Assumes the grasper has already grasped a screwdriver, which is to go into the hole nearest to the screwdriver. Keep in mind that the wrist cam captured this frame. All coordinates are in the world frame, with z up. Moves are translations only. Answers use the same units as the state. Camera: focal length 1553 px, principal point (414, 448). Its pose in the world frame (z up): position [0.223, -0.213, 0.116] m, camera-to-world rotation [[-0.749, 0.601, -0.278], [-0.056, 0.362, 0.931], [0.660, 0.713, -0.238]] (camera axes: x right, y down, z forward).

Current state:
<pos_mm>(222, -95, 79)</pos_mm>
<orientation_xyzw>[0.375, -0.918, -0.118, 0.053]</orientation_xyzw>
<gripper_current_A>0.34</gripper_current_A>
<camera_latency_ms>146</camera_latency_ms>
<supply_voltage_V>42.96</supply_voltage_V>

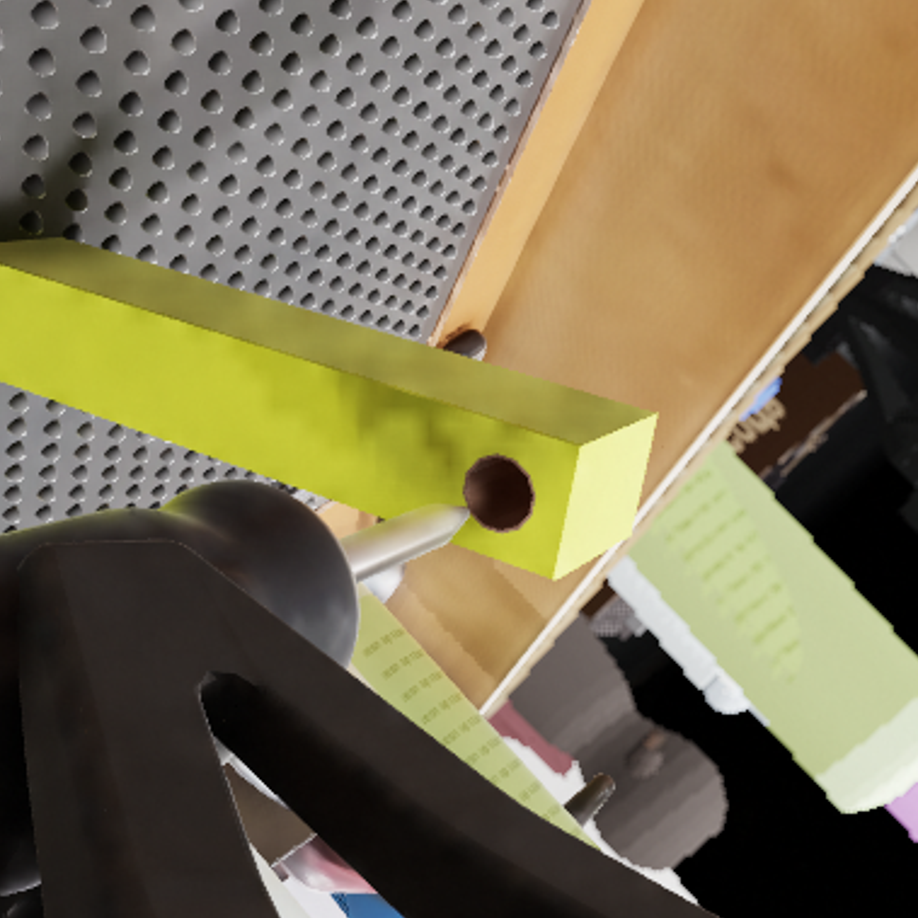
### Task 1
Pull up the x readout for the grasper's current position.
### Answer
222 mm

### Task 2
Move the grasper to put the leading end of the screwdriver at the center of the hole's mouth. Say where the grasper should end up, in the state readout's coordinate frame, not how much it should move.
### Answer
(218, -97, 80)
